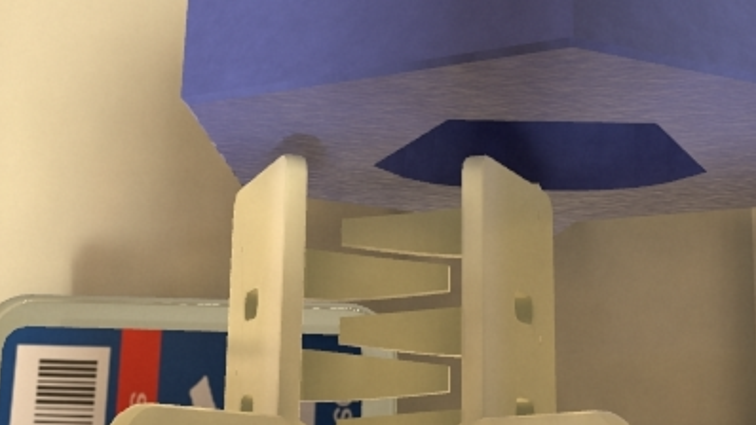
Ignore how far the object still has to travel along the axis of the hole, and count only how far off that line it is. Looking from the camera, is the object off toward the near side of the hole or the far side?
Near side
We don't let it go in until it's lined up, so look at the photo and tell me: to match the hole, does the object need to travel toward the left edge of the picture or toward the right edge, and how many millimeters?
Toward the right edge, 15 mm
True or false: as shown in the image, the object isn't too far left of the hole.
False
